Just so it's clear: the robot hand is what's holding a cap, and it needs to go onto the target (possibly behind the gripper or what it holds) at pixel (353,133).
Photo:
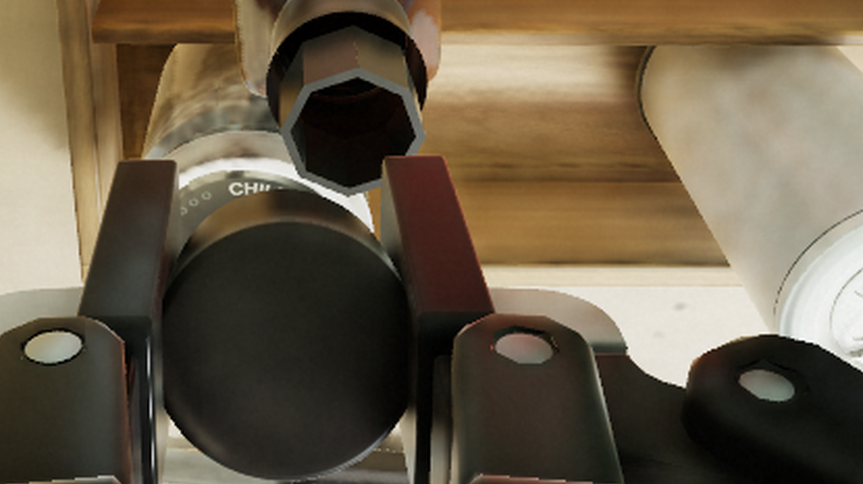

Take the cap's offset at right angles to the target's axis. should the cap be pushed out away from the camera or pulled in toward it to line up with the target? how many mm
pushed out away from the camera, 3 mm
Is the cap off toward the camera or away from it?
toward
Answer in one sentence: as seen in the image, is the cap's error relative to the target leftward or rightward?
Its error is leftward.
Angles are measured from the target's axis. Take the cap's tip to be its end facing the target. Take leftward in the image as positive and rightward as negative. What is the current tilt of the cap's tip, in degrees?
1.8°
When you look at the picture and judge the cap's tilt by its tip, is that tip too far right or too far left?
The tip is too far left.
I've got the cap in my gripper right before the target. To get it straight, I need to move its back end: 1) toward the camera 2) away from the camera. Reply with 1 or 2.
2
